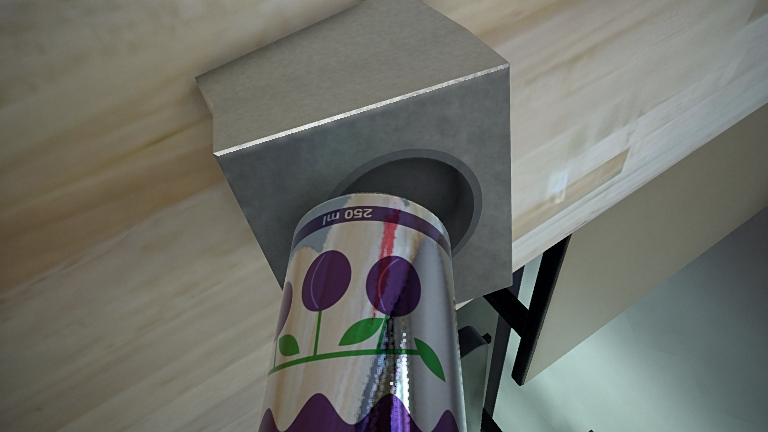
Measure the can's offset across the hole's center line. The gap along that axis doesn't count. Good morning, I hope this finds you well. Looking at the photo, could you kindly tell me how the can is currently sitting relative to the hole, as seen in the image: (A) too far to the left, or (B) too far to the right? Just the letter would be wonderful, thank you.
A
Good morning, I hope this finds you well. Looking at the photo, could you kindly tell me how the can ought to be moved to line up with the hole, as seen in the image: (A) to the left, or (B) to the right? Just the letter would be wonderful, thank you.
B
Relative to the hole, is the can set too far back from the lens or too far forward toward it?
Too far forward toward the lens, 6.9 mm.
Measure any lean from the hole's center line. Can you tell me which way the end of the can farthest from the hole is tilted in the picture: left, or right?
Left
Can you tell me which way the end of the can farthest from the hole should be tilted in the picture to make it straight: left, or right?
Right
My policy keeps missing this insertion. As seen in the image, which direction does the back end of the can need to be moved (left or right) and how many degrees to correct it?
Right, 18 degrees
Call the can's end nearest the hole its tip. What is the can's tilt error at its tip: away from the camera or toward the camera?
The tip is off by 4° toward the camera.
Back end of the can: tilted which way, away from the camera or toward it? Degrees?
Away from the camera, 4°
